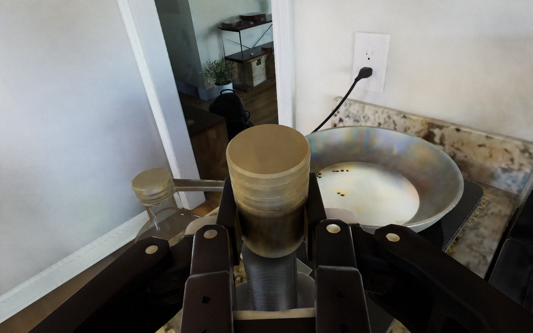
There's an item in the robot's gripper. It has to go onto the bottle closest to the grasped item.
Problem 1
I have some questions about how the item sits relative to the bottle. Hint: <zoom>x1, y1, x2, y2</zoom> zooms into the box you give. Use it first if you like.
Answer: <zoom>150, 83, 400, 333</zoom>
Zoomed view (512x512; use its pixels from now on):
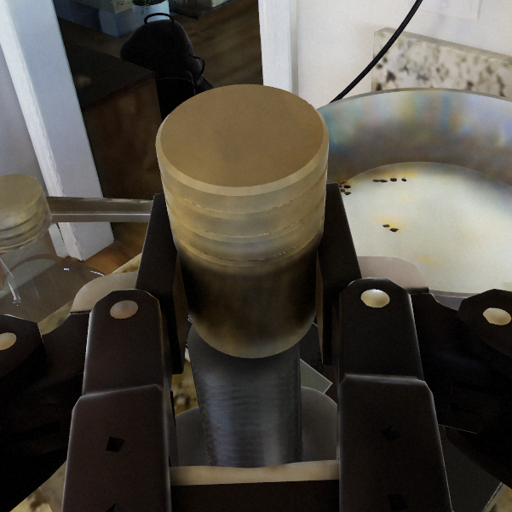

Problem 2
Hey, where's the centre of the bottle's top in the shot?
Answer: (242, 337)

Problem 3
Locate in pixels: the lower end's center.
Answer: (252, 301)

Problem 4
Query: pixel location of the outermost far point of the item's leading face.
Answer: (247, 252)

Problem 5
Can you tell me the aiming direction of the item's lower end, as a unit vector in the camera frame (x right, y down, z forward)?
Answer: [0.05, 0.74, 0.67]

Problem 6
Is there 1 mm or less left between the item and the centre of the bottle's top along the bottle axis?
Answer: No

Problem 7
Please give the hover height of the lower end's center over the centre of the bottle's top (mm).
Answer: 18.0

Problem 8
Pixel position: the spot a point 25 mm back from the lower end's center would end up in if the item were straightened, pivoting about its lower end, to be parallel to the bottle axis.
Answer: (244, 218)

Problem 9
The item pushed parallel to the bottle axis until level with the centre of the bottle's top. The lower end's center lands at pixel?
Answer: (257, 351)

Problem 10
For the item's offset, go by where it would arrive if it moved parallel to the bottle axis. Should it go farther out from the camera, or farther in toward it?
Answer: Farther out from the camera, 5.0 mm.

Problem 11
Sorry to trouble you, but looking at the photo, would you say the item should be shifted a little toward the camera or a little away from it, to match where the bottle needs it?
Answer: away

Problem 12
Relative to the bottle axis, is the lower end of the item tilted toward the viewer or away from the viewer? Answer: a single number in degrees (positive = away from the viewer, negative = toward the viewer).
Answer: +8

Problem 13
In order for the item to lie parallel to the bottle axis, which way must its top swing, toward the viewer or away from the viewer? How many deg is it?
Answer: 8 deg away
